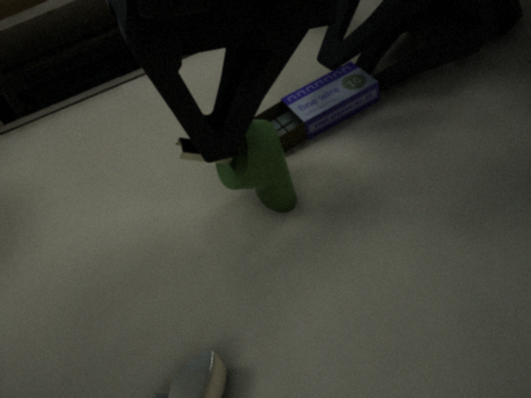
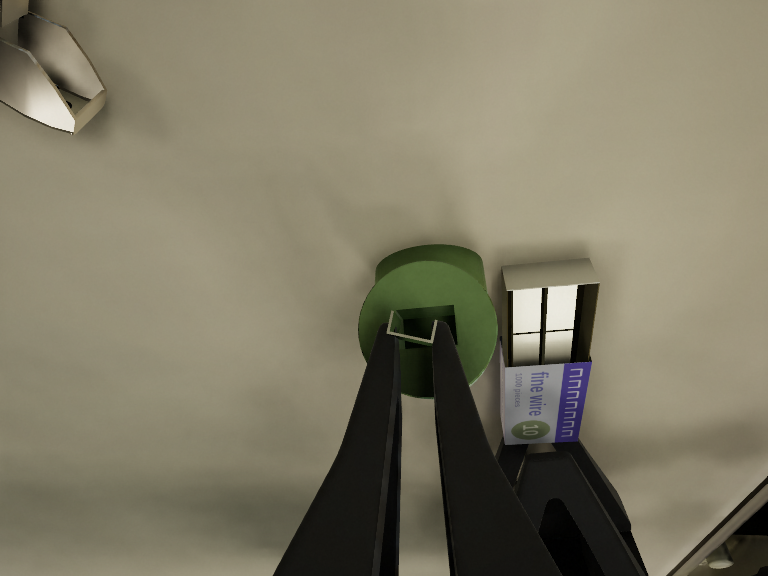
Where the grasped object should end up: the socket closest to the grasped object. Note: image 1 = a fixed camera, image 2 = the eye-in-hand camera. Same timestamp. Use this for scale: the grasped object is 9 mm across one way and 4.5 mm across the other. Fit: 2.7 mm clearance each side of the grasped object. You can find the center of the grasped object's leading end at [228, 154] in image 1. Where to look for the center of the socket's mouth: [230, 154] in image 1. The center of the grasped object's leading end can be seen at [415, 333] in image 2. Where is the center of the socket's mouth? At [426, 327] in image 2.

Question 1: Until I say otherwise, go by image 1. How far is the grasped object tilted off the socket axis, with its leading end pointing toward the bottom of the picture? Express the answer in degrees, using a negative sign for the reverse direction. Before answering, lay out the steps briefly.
Leading end at [228, 154]
20 mm back along its center line: [189, 149]
If it were straight, that would be at [189, 154]
The difference has a component of 4.7 px toward the top of the picture
At about 2.21 px/mm, that's 4.7 / 2.21 = 2.1 mm
Its back end leans asin(2.1 / 20) = 6° that way, so its leading end points toward the bottom of the picture
=> 6

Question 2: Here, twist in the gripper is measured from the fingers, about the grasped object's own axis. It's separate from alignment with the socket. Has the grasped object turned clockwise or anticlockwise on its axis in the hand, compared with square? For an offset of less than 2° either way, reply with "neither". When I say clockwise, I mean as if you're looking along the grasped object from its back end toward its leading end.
Clockwise

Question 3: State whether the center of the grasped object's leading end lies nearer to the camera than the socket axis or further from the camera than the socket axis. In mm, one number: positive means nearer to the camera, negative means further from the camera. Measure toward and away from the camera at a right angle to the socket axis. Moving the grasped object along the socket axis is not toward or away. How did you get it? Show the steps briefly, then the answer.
Leading end at [228, 154], socket at [230, 154]
Gap along the axis ≈ 2.6 mm
Pushed straight in, it lands at [233, 154]
Its miss has a component of 3.0 px nearer to the camera
Scale that way ≈ 1.0 px/mm
Offset = 3.0 / 1.0 = 3.0 mm
=> 3.0

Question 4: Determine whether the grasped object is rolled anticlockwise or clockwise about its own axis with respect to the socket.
Clockwise
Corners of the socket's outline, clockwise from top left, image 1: [226, 138], [239, 153], [234, 171], [222, 155]
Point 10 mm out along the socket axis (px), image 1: [211, 154]
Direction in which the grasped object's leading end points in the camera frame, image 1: [0.84, 0.06, 0.53]
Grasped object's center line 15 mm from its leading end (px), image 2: [413, 329]
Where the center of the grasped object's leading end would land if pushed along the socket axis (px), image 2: [416, 334]
